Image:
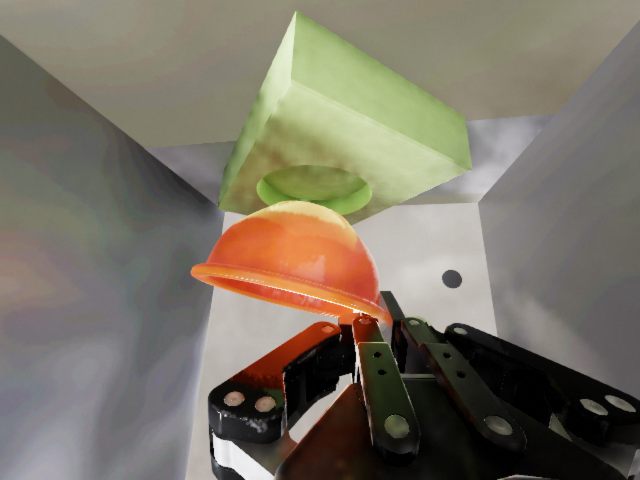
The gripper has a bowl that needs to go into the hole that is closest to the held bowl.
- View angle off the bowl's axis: 68°

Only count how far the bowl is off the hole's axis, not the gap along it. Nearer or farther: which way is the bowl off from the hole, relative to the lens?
Nearer

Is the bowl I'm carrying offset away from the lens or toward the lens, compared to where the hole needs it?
It's offset toward the lens.
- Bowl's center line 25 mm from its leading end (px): [301, 256]
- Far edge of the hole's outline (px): [313, 217]
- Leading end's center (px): [310, 219]
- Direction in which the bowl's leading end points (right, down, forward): [0.22, -0.92, 0.32]

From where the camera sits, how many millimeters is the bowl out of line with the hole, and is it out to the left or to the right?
1.7 mm, to the left
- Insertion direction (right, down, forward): [0.04, -0.96, 0.29]
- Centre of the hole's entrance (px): [314, 196]

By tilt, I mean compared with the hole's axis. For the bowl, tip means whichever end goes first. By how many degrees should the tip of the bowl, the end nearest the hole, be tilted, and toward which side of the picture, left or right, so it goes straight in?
11° to the left

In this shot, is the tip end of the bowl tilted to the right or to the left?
It's tilted to the right.
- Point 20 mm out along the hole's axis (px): [313, 222]
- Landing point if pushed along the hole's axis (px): [312, 185]

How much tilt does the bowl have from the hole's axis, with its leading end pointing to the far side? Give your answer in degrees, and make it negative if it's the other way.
+1
